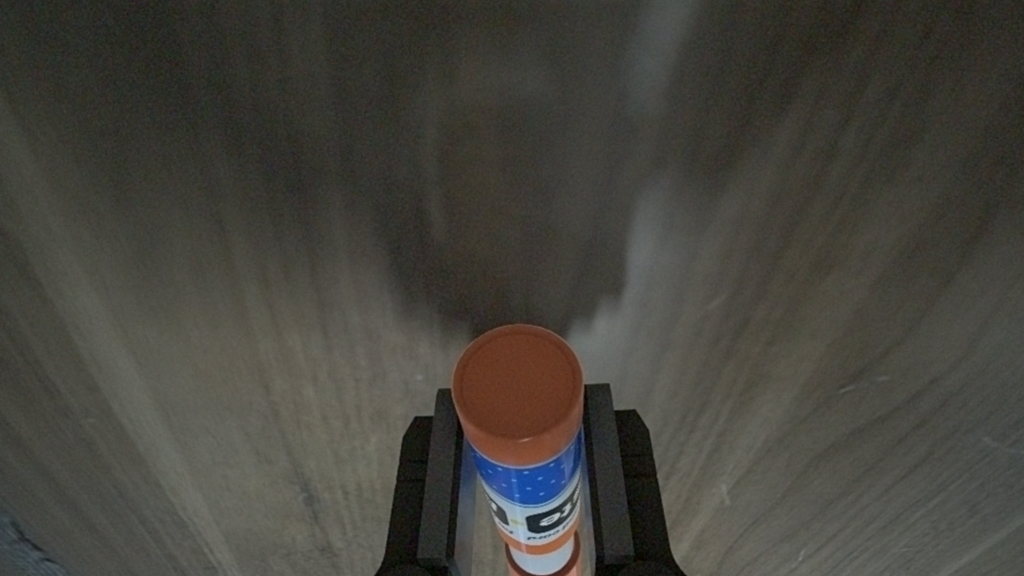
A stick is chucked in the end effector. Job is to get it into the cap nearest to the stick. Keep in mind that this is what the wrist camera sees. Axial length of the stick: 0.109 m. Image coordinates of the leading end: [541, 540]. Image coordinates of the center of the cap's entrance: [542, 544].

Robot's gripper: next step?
Swing the stick's rear end 10 degrees away from the camera, pivoting on its leading end. Move the stick 2 mm away from the camera. Then push it straight in.
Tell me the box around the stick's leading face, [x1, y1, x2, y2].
[509, 508, 573, 575]
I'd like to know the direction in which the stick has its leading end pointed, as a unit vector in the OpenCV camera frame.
[0.08, 0.59, 0.80]
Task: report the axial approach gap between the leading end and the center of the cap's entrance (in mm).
7 mm
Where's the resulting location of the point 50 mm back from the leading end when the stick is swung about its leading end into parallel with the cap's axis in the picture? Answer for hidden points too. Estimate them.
[531, 457]
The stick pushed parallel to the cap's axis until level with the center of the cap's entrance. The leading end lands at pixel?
[542, 549]
